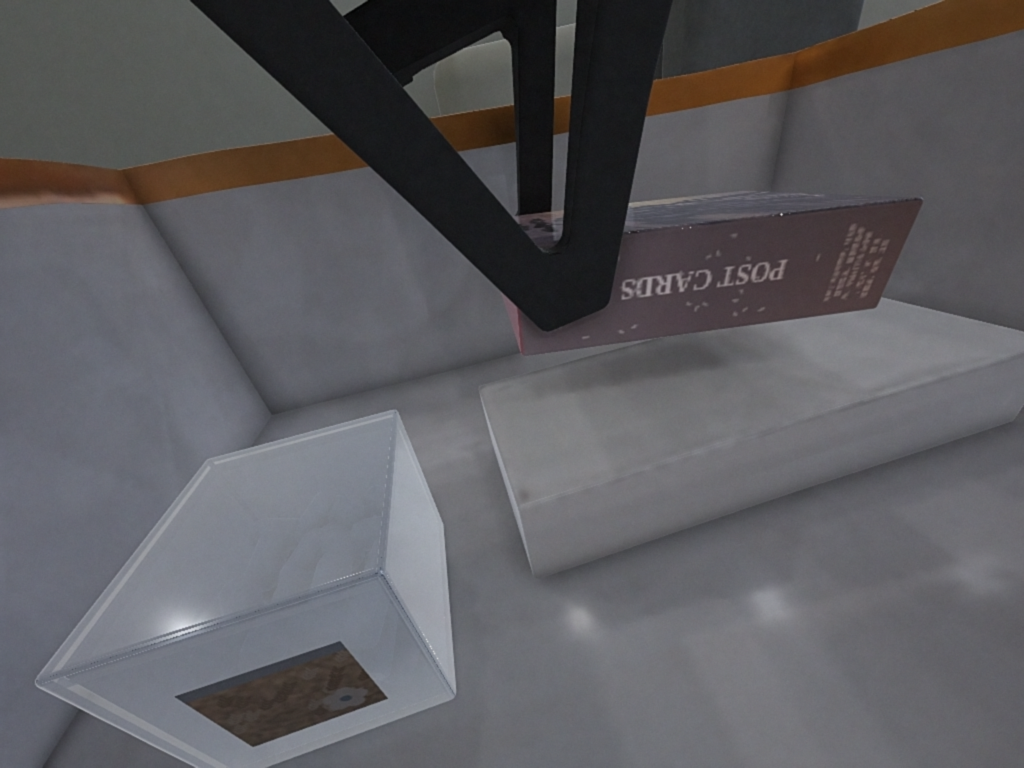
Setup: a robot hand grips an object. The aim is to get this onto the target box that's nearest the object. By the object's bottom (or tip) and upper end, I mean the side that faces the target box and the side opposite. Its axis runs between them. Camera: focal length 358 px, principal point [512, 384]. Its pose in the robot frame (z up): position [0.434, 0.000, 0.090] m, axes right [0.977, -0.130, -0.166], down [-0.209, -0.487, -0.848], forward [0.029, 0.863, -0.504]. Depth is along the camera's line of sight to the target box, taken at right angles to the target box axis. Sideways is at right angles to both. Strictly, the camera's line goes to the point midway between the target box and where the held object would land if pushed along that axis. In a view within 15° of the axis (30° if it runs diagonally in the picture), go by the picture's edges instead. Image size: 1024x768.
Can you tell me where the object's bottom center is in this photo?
[650, 299]
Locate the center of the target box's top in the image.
[731, 364]
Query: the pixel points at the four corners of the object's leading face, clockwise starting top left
[500, 291], [729, 262], [879, 310], [521, 359]
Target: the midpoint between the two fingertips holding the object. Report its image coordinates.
[547, 284]
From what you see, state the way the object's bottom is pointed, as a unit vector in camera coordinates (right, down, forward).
[0.09, 0.86, 0.51]
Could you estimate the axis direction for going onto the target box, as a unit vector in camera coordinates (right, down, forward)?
[0.17, 0.85, 0.50]
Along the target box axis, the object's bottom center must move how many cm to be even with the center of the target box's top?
2.2 cm
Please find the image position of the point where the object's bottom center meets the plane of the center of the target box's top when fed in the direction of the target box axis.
[648, 365]
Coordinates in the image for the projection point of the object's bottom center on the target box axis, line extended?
[742, 292]
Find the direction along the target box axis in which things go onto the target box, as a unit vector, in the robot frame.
[0.00, 0.00, -1.00]
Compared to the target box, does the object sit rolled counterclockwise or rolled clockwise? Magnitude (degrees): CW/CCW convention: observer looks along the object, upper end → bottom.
7° clockwise
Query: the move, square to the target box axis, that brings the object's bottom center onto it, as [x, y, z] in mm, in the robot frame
[21.0, -9.0, 0.0]
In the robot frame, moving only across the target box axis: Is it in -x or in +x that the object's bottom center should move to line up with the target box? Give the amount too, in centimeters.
2.1 cm +x
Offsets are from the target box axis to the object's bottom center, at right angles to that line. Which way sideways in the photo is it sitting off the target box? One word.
left
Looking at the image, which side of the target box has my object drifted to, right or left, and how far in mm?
Left, 23 mm
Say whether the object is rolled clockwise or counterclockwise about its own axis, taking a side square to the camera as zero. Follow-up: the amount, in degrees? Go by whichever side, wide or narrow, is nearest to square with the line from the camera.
27° counterclockwise
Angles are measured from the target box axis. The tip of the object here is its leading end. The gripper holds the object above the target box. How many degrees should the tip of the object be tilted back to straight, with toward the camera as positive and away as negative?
-2°
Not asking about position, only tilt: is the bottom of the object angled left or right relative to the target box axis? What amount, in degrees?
4° left
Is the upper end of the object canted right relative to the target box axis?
Yes
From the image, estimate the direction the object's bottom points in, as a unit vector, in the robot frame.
[-0.07, 0.01, -1.00]
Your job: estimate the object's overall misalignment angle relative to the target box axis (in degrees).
4
